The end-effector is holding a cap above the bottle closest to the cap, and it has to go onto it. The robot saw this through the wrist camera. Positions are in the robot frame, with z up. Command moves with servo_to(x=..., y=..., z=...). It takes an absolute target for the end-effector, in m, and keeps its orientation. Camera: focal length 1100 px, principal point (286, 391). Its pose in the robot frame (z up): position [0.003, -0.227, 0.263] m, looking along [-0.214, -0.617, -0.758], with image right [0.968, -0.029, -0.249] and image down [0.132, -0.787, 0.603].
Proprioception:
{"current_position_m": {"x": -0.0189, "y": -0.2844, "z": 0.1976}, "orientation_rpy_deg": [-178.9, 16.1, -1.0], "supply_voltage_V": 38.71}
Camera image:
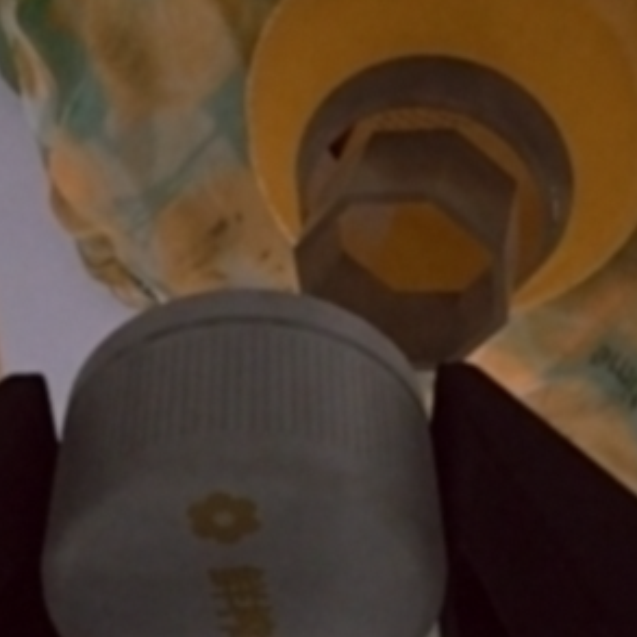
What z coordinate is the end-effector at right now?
0.1976 m

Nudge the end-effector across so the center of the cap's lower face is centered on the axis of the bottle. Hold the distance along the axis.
servo_to(x=-0.0117, y=-0.2914, z=0.1976)

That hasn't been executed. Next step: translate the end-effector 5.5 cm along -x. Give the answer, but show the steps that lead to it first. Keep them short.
Now at {"x": -0.0189, "y": -0.2844, "z": 0.1976}
Move by {"x": -0.0550, "y": 0.0000, "z": 0.0000}
x: -0.0189 - 0.0550 = -0.0739
y: -0.2844 + 0.0000 = -0.2844
z: 0.1976 + 0.0000 = 0.1976
=> servo_to(x=-0.0739, y=-0.2844, z=0.1976)
